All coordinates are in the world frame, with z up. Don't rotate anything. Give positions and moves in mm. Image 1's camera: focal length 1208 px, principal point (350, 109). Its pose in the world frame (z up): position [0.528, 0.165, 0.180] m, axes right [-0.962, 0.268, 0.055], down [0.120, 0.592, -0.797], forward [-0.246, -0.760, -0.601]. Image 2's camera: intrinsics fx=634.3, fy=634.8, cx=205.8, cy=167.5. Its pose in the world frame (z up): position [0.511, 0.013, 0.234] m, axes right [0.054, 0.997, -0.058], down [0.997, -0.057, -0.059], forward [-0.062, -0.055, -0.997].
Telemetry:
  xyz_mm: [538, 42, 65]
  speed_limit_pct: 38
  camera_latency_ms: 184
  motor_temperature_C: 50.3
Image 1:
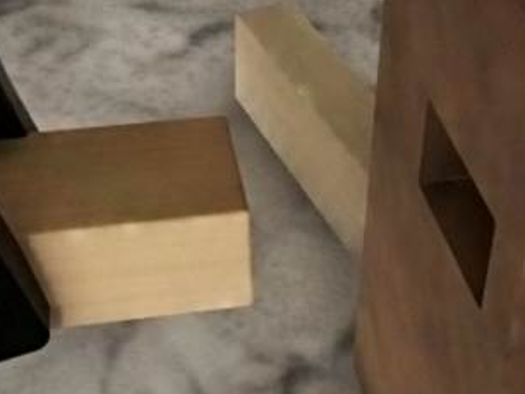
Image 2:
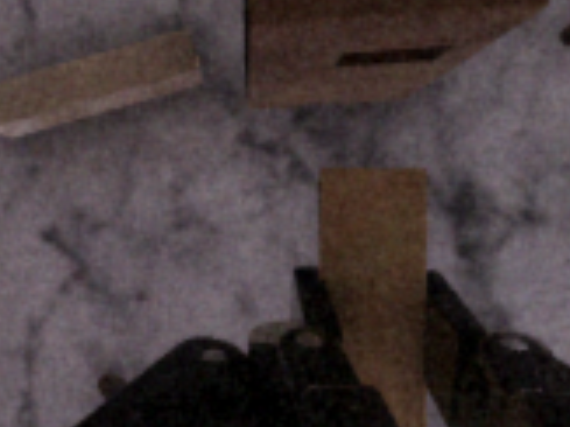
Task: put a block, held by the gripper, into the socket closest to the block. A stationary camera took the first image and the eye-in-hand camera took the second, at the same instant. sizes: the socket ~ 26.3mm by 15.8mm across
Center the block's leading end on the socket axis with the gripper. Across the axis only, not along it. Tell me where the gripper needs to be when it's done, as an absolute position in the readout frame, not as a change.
[538, 49, 66]
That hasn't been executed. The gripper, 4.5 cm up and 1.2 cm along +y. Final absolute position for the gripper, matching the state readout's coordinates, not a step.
[538, 54, 110]
